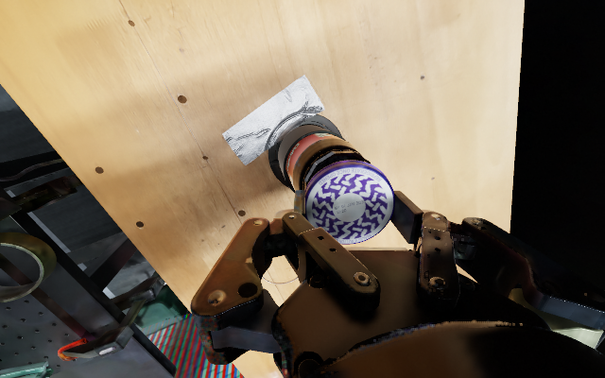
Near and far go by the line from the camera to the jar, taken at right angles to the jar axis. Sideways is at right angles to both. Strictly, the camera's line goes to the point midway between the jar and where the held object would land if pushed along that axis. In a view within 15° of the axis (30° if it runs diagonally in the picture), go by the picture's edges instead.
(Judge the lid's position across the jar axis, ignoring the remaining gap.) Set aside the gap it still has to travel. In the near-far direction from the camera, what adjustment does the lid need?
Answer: Move it nearer the camera.

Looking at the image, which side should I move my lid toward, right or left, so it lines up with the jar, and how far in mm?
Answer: Right, 4 mm

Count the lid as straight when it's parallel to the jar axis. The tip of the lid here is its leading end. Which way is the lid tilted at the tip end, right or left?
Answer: Right
